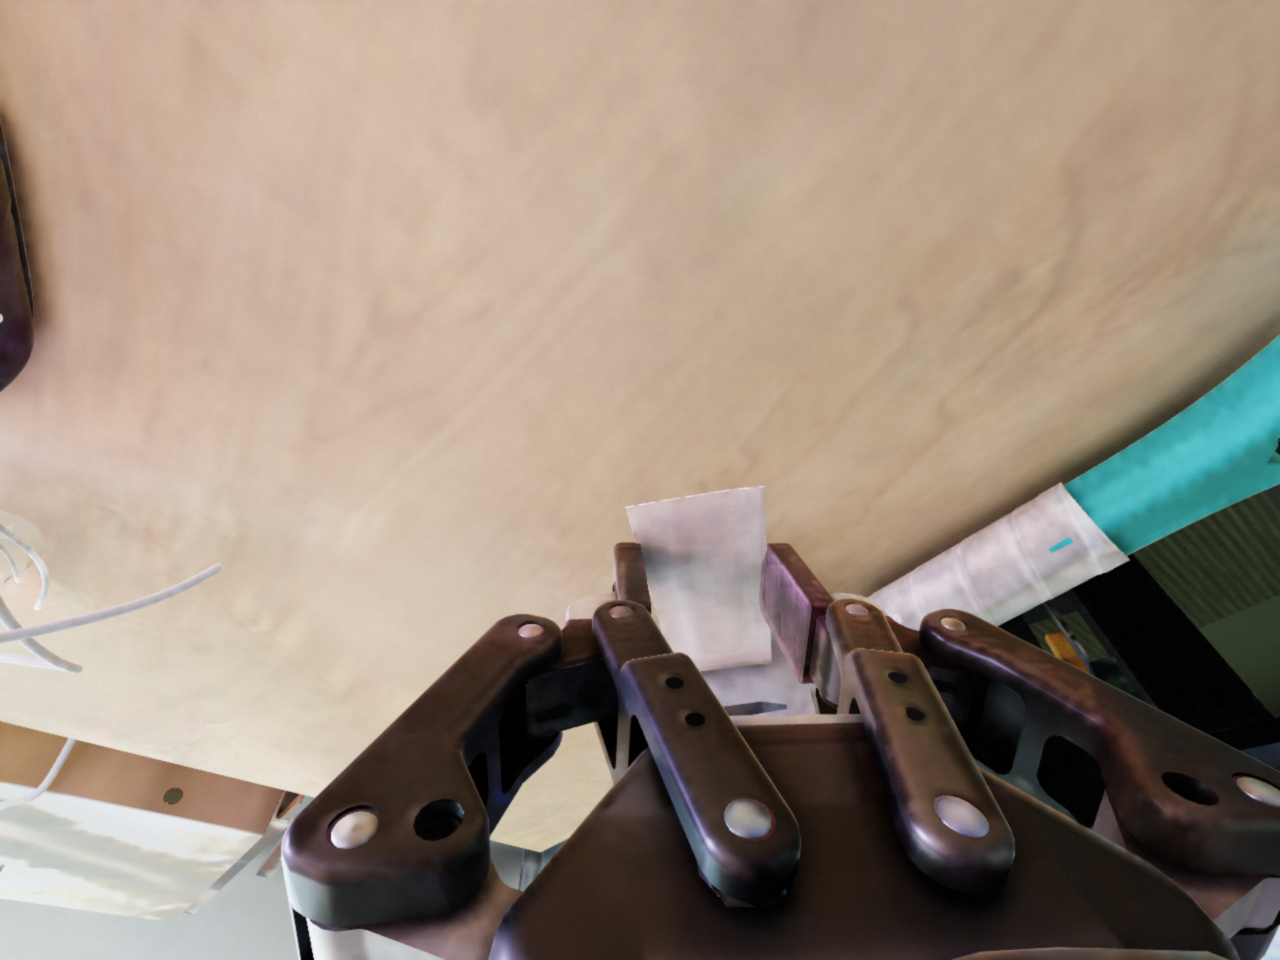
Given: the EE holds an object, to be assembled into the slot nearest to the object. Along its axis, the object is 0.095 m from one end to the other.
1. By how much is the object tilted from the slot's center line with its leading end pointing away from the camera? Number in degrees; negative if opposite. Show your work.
If it were straight, the object would be seen about 31° from end-on
It's seen about 26° from end-on
Its back end leans 31 - 26 = 5° towards the camera, so its leading end points away from the camera
So: 5
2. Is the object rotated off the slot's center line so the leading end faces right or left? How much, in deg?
left, 1°
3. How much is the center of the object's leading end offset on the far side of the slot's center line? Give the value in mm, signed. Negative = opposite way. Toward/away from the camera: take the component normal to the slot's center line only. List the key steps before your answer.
Leading end at (722, 668), slot at (730, 712)
Gap along the axis ≈ 1.2 mm
Pushed straight in, it lands at (723, 670)
Its miss has a component of 42.5 px away from the camera
Scale that way ≈ 2.6 px/mm
Offset = 42.5 / 2.6 = 16.3 mm
So: 16.3
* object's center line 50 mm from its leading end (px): (710, 594)
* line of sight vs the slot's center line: 27°
